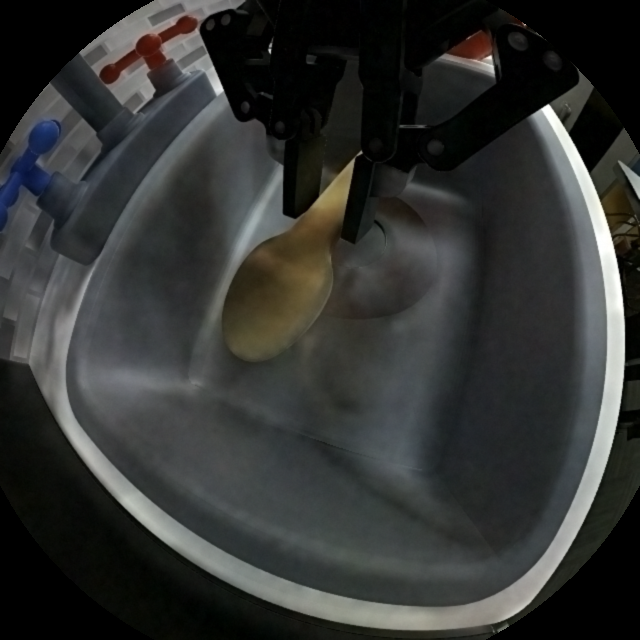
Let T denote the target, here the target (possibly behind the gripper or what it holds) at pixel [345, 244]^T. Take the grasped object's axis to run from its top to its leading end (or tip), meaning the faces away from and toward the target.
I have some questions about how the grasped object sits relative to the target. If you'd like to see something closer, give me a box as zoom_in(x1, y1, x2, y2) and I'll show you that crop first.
zoom_in(210, 60, 570, 420)
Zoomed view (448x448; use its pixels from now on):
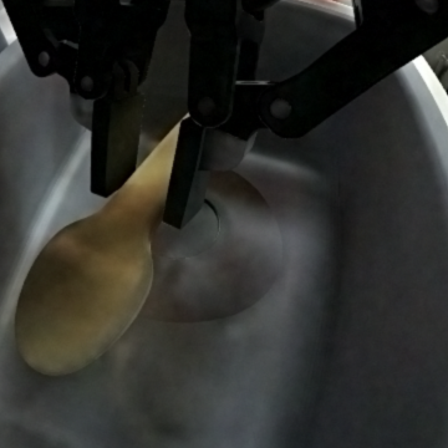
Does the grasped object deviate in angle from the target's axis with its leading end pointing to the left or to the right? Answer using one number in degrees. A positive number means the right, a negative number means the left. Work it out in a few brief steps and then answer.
Leading end at (161, 194)
10 mm back along its center line: (159, 178)
If it were straight, that would be at (158, 178)
The difference has a component of 0.7 px to the right
At about 2.74 px/mm, that's 0.7 / 2.74 = 0.3 mm
Its top leans asin(0.3 / 10) = 2° that way, so its leading end points to the left
Answer: -2
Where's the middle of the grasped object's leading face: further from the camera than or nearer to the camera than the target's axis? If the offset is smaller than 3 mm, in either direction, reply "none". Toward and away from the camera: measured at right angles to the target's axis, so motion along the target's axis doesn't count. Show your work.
Leading end at (161, 194), target at (168, 229)
Gap along the axis ≈ 20.4 mm
Pushed straight on, it lands at (165, 222)
Its miss has a component of 8.2 px further from the camera
Scale that way ≈ 1.88 px/mm
Offset = 8.2 / 1.88 = 4.4 mm
Answer: further
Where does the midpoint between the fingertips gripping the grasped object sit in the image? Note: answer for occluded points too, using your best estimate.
(146, 198)
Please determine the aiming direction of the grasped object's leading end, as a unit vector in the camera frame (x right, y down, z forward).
[0.14, 0.25, 0.96]
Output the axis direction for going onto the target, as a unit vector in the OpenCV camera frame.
[0.16, 0.24, 0.96]
